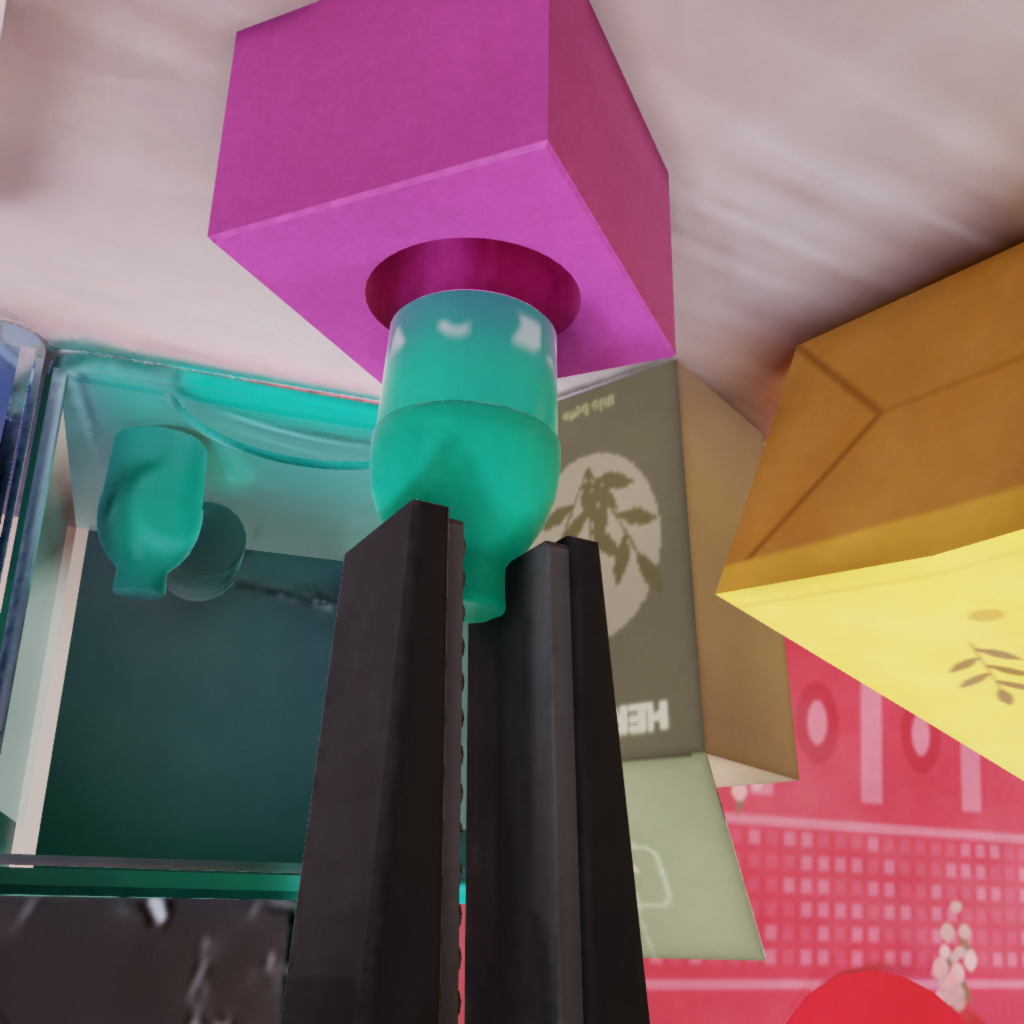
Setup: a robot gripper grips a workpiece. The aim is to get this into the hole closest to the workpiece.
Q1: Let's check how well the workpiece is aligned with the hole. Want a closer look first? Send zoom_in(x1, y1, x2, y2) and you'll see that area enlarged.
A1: zoom_in(180, 130, 730, 680)
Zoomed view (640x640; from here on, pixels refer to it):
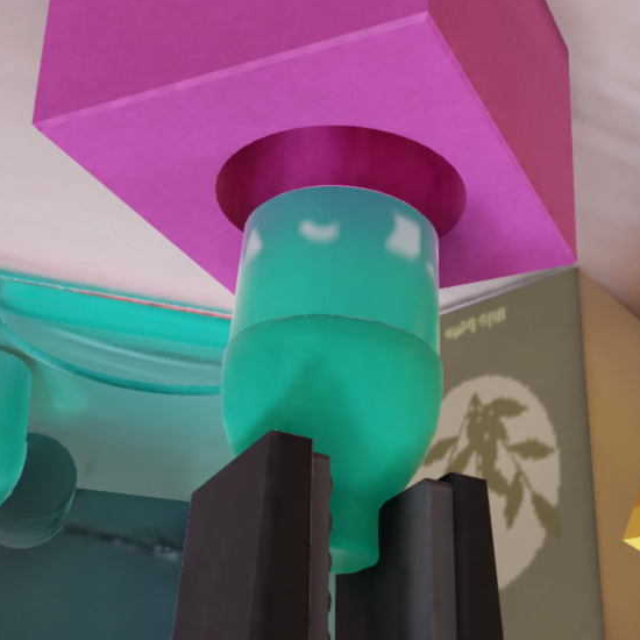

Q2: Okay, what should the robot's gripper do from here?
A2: Shift the workpiece 2.8 mm farther from the camera. Then guide it straight in.

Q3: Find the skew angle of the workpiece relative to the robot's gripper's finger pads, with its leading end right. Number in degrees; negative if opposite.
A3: 0
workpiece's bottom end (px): (341, 234)
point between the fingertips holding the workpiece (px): (336, 514)
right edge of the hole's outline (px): (466, 205)
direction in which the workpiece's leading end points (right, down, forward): [0.04, -0.94, 0.35]
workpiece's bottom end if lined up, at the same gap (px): (339, 246)
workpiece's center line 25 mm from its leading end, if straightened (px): (334, 425)
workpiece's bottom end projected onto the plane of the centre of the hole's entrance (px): (343, 187)
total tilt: 1°
